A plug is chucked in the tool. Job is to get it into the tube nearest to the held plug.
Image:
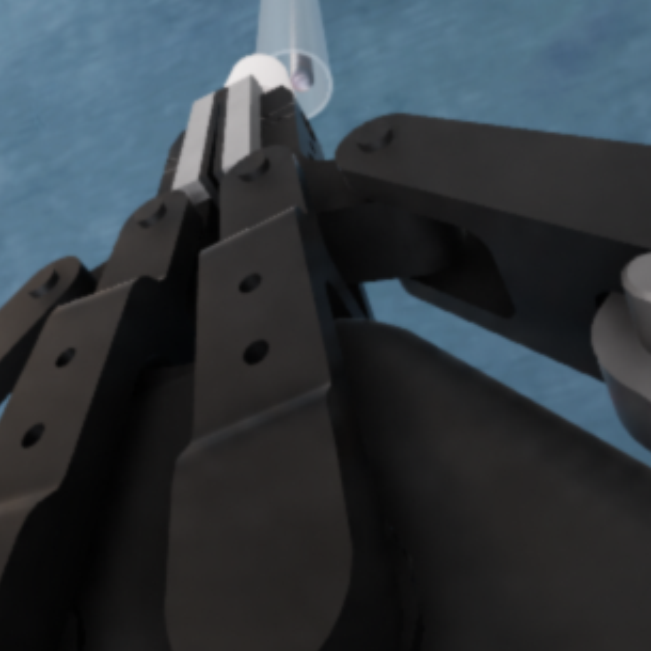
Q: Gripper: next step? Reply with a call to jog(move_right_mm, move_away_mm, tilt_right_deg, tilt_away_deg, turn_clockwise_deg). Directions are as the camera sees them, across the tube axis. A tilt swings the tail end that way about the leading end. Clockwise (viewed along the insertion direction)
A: jog(8.6, 2.4, 0, 1, 0)
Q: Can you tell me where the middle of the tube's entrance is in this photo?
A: (292,87)
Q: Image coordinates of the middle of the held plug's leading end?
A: (259,81)
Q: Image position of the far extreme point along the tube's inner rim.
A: (291,119)
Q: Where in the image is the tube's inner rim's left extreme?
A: (256,87)
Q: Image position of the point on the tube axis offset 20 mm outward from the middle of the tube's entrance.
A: (294,123)
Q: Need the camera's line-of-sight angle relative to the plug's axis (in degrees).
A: 23°
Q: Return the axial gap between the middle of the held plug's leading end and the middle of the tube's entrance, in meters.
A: 0.0017 m
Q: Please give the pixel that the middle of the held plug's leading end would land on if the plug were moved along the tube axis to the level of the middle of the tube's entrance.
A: (259,78)
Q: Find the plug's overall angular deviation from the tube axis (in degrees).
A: 1°
